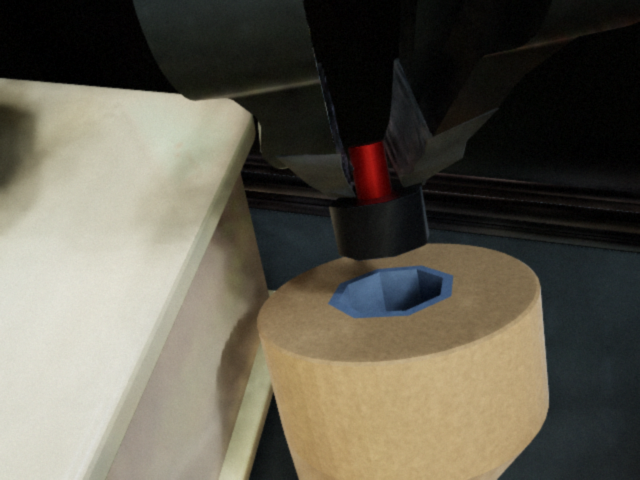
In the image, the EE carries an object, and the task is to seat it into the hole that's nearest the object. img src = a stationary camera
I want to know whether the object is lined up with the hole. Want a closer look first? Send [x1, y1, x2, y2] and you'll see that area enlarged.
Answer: [250, 110, 500, 360]
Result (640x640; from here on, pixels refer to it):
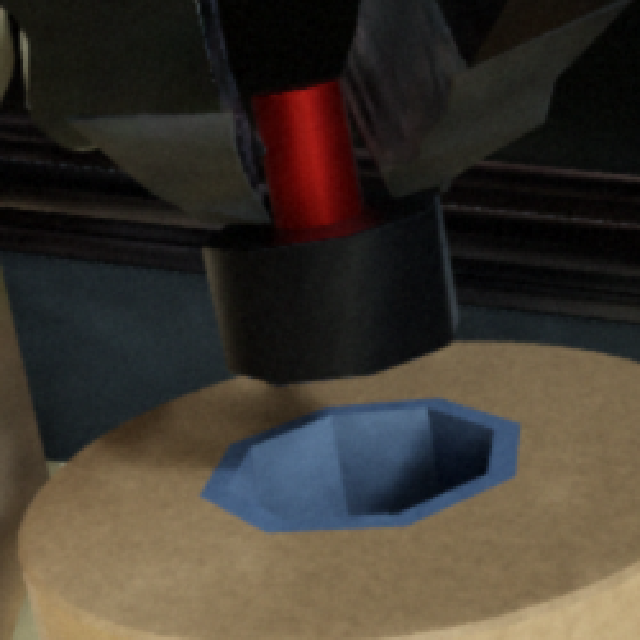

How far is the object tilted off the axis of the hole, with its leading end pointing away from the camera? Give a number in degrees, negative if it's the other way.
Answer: -2.4

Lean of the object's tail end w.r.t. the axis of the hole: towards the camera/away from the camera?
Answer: away

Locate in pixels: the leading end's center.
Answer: [344, 346]

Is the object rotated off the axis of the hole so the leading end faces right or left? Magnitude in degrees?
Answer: right, 1.0 degrees

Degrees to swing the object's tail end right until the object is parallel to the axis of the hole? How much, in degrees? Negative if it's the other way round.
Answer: 1.0

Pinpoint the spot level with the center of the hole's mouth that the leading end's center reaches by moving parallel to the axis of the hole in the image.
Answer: [362, 453]

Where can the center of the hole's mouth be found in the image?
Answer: [360, 459]

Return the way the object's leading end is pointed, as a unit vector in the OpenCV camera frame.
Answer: [0.21, 0.95, 0.23]

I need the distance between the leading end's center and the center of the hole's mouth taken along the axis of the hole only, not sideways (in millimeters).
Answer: 13 mm

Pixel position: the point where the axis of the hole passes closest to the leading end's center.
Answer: [342, 351]

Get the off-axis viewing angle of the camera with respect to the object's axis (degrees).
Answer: 74.5 degrees

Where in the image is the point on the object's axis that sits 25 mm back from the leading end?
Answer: [301, 118]
